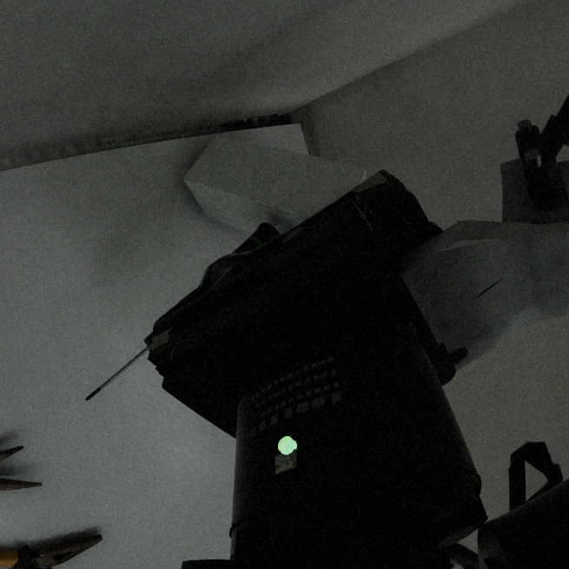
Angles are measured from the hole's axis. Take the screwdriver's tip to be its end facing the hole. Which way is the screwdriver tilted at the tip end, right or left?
Right

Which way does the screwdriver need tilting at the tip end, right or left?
Left

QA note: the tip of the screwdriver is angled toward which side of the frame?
Right

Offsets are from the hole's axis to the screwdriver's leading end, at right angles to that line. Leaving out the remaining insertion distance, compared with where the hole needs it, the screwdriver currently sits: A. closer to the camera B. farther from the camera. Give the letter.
A

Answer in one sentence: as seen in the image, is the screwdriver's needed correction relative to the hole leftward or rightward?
Its needed correction is rightward.
